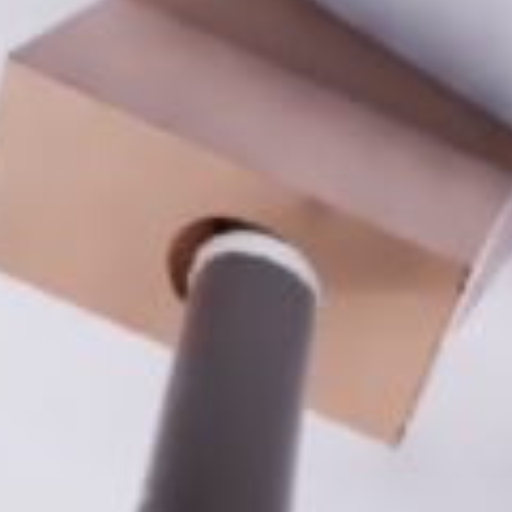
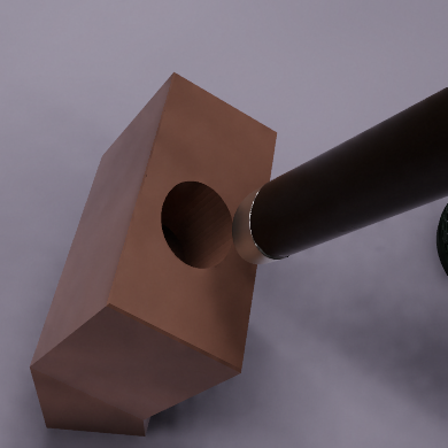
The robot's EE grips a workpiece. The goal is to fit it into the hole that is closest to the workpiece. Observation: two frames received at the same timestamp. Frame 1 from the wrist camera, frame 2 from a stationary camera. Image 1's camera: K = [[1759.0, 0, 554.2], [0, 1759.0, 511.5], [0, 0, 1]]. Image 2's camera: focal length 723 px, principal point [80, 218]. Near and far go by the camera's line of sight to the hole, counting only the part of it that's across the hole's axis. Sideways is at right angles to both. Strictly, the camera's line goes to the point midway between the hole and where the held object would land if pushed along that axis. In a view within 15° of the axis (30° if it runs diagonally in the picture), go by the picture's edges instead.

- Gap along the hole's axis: 11.8 mm
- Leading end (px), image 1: [259, 272]
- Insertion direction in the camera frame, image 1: [0.14, -0.47, 0.87]
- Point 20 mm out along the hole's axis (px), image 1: [202, 331]
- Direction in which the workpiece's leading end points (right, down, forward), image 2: [-0.36, 0.28, 0.89]
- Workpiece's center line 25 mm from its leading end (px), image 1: [244, 351]
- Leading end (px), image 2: [254, 229]
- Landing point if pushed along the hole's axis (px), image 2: [225, 251]
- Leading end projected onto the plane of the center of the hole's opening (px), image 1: [281, 245]
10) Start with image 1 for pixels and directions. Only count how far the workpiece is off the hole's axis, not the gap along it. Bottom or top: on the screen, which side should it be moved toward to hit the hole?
bottom
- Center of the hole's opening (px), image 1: [243, 283]
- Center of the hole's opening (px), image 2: [197, 223]
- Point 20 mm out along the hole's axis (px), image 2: [247, 182]
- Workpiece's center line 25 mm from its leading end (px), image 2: [326, 196]
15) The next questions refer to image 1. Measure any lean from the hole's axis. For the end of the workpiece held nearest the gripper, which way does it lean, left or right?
right
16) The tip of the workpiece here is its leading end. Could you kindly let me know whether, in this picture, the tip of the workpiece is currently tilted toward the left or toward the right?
The tip is tilted toward the left.
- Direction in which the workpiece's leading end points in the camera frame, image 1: [-0.06, -0.55, 0.84]
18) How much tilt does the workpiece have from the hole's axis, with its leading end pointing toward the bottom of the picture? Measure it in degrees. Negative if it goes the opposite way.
-5
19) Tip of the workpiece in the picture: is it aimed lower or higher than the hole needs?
higher
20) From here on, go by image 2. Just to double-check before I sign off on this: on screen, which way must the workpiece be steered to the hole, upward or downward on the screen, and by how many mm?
Upward, 9.3 mm
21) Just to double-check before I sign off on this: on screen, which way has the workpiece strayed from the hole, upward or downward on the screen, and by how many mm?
Downward, 9.3 mm
